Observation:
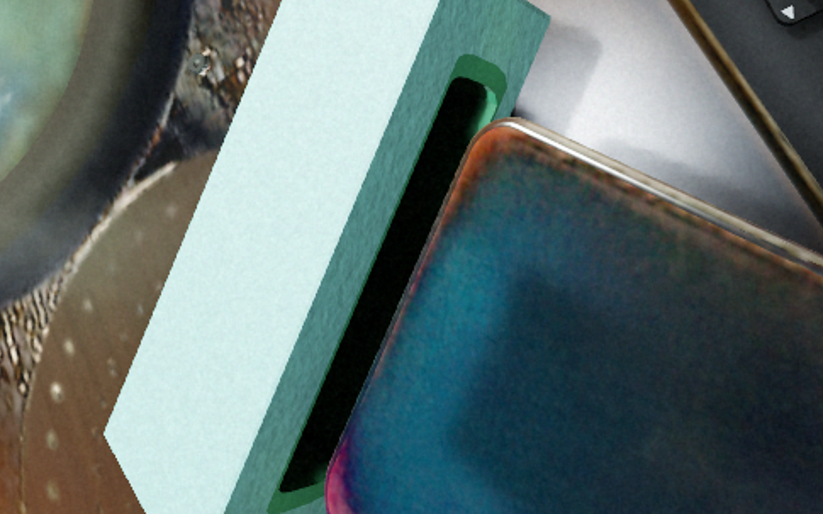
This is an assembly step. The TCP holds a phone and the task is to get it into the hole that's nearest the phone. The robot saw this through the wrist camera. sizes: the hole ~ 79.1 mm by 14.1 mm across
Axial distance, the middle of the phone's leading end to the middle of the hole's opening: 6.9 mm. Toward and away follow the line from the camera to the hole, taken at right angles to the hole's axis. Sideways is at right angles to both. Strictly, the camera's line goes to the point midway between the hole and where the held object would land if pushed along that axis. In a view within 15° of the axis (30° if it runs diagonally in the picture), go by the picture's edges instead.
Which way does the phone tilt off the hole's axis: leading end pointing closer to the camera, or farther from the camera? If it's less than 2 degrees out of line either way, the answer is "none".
none
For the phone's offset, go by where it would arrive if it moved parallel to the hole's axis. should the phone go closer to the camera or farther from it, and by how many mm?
farther from the camera, 2 mm
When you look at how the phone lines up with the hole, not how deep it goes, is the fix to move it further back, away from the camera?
Yes
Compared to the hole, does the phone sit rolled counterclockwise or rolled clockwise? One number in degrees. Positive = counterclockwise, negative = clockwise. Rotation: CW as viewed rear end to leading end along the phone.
-1
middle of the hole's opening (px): (393, 286)
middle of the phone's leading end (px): (409, 304)
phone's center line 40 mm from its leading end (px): (603, 464)
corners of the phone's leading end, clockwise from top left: (473, 120), (501, 130), (350, 474), (314, 485)
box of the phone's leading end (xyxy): [314, 120, 501, 485]
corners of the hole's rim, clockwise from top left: (454, 72), (502, 92), (338, 476), (275, 496)
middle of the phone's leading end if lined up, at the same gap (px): (417, 306)
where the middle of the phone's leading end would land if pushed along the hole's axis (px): (385, 284)
